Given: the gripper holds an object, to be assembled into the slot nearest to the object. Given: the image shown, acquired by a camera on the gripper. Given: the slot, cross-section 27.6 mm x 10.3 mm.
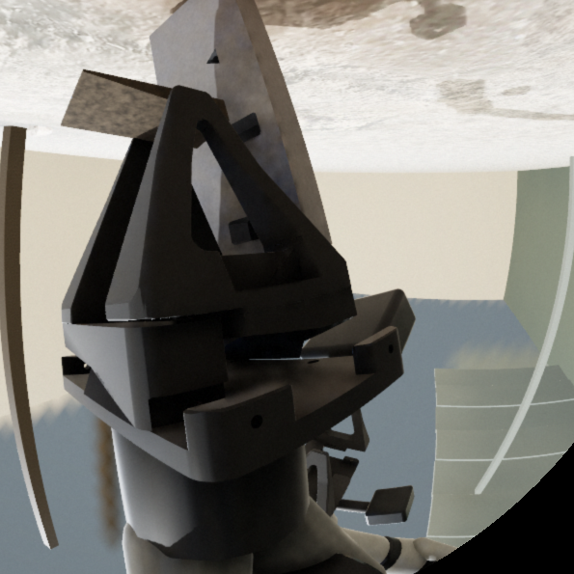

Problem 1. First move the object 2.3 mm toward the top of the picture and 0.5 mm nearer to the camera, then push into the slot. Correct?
No. That move goes the wrong way. Tilt the object's rear end 13.0° nearer to the camera, pivoting on its leading end. Turn it 3.6° clockwise, as seen from its rear end. Move the object 2.3 mm toward the bottom of the picture and 0.5 mm nearer to the camera. Then slide it straight in.
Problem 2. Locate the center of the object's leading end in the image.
[210, 125]
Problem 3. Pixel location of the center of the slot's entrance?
[233, 135]
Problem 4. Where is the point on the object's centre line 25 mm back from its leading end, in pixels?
[154, 115]
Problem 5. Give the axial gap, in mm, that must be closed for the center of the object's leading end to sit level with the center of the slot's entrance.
14.5 mm
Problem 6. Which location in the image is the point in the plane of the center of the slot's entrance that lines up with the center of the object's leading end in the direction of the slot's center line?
[233, 130]
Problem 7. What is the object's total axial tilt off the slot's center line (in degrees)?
13.0
